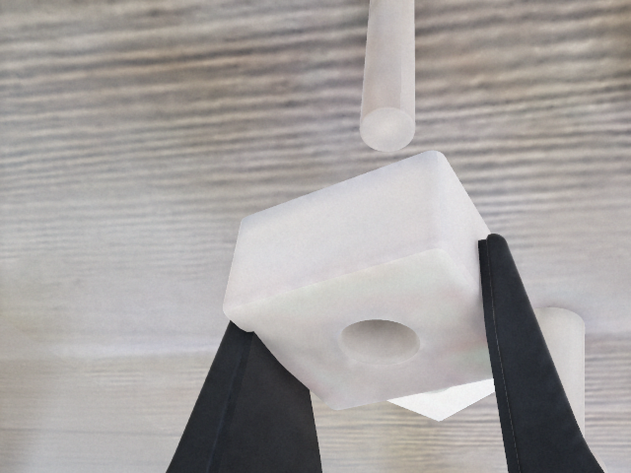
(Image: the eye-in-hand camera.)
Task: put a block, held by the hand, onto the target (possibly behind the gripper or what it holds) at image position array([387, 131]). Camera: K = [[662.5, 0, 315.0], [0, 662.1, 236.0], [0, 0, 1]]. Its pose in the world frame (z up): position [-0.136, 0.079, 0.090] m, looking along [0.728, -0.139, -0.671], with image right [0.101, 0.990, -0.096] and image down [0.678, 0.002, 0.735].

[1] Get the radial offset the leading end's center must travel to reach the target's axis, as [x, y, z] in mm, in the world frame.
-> [-5.3, 0.6, 0.0]
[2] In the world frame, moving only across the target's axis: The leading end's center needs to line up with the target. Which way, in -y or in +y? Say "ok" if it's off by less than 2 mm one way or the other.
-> ok
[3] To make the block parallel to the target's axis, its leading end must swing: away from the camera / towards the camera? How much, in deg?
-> Away, 1°
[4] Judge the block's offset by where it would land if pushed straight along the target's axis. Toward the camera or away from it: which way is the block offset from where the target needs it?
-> Away
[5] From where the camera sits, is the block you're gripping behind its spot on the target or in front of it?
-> Behind
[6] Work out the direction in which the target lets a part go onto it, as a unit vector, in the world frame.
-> [0.00, 0.00, -1.00]
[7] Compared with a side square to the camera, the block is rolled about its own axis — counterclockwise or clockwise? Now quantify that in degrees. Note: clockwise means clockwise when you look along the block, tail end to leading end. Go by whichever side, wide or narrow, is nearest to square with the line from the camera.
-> Counterclockwise, 28°
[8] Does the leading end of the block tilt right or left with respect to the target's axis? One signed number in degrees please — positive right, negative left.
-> -1
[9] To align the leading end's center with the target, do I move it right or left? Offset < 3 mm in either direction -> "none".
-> none
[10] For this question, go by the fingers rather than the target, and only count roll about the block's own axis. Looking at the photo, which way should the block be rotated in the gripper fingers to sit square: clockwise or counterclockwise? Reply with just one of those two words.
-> clockwise
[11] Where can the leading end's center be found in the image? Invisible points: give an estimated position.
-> (380, 249)
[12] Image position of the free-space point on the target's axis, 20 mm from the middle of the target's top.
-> (384, 224)
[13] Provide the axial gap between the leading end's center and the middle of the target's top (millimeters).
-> 19.8 mm
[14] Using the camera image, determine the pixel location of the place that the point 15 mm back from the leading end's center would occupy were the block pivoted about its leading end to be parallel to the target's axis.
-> (377, 338)
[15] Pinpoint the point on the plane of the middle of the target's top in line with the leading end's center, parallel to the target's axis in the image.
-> (384, 157)
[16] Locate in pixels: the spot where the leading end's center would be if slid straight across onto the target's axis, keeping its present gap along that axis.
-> (384, 223)
